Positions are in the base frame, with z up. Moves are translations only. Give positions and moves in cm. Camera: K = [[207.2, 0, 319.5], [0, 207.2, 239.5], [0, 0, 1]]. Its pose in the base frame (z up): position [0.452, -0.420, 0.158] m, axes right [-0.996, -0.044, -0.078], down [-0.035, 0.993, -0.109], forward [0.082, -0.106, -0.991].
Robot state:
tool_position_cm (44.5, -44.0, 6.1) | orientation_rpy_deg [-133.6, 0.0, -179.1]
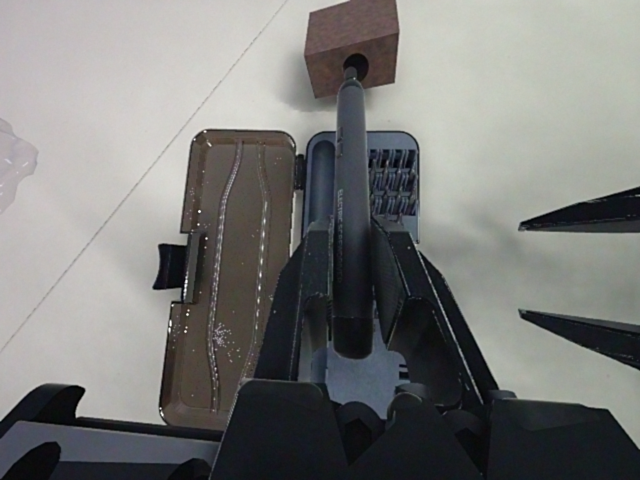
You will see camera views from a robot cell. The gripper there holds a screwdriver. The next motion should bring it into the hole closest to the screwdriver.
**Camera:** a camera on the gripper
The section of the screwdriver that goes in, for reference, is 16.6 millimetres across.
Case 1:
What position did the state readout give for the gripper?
(44.5, -44.0, 6.1)
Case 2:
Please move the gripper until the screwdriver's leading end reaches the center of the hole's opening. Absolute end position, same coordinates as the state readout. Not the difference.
(44.2, -44.9, 5.5)
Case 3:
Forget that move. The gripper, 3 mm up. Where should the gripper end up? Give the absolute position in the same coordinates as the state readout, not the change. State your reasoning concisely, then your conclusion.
Now at (44.5, -44.0, 6.1)
Move by (0.0, 0.0, 0.3)
x: 44.5 + 0.0 = 44.5
y: -44.0 + 0.0 = -44.0
z: 6.1 + 0.3 = 6.4
So: (44.5, -44.0, 6.4)
